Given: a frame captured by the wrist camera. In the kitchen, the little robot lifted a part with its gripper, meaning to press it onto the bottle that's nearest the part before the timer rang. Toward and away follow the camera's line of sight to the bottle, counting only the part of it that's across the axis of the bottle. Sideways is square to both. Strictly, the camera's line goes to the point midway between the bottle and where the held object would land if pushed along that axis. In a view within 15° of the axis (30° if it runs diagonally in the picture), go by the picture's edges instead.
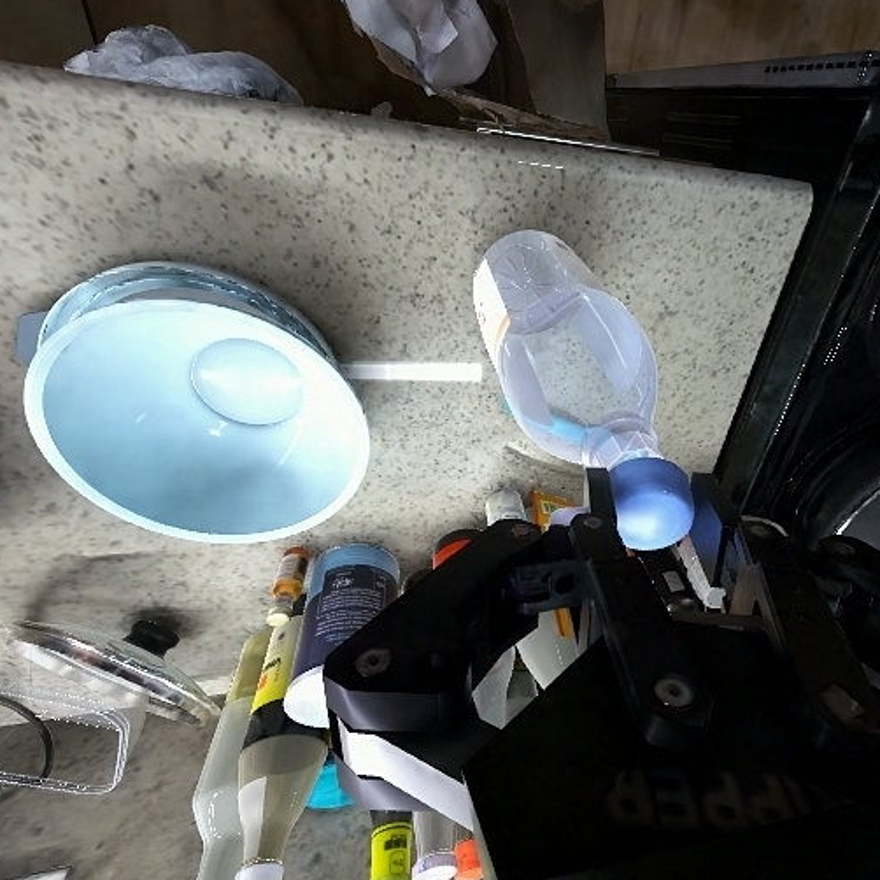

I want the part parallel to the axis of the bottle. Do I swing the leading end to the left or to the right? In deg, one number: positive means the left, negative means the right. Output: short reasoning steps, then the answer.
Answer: Leading end at [644, 490]
10 mm back along its center line: [647, 510]
If it were straight, that would be at [654, 509]
The difference has a component of 7.1 px to the left
At about 2.92 px/mm, that's 7.1 / 2.92 = 2.4 mm
Its back end leans asin(2.4 / 10) = 14° that way, so its leading end points to the right
Answer: 14

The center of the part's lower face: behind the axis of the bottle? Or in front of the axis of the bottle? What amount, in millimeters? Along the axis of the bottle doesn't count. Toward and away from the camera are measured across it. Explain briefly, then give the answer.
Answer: Leading end at [644, 490], bottle at [633, 475]
Gap along the axis ≈ 12.6 mm
Pushed straight on, it lands at [632, 469]
Its miss has a component of 5.8 px toward the viewer
Scale that way ≈ 1.88 px/mm
Offset = 5.8 / 1.88 = 3.1 mm
Answer: 3.1 mm in front
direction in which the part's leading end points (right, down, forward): [0.02, -0.60, 0.80]
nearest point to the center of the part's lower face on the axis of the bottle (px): [645, 497]
